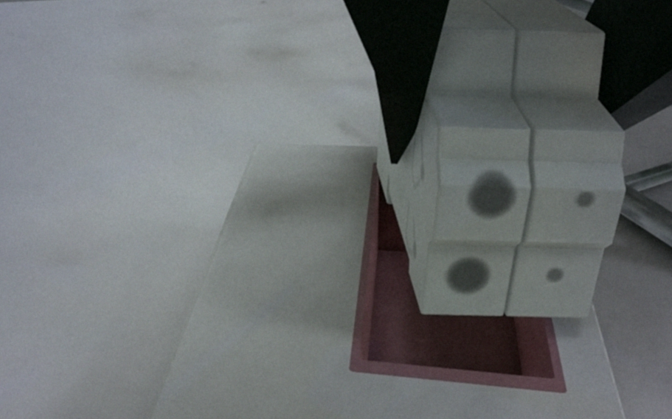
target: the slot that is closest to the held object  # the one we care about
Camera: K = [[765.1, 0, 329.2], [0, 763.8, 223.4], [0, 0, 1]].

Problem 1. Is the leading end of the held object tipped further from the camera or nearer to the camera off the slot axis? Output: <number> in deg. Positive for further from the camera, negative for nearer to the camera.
-4

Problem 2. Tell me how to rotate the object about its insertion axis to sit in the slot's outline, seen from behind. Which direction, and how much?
Clockwise, 10 degrees

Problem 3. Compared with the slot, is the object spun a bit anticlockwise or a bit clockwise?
anticlockwise

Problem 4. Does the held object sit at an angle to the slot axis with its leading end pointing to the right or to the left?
Left

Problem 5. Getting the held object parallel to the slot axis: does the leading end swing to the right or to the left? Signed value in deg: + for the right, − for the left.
+3

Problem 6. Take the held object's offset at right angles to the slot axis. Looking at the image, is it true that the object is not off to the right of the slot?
No

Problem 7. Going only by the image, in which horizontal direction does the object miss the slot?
Rightward
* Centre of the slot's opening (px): [450, 254]
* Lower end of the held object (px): [464, 231]
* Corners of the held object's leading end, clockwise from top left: [376, 166], [494, 166], [587, 320], [422, 323]
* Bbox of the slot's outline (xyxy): [358, 169, 555, 378]
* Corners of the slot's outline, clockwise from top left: [378, 169], [515, 173], [555, 378], [358, 367]
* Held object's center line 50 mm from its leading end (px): [495, 14]
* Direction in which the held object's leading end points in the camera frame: [-0.03, 0.87, 0.50]
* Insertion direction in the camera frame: [0.02, 0.83, 0.55]

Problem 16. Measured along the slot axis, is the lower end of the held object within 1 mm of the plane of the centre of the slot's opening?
No
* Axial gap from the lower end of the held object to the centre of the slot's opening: 6.4 mm
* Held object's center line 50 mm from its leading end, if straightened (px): [483, 19]
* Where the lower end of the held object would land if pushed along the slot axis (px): [462, 253]
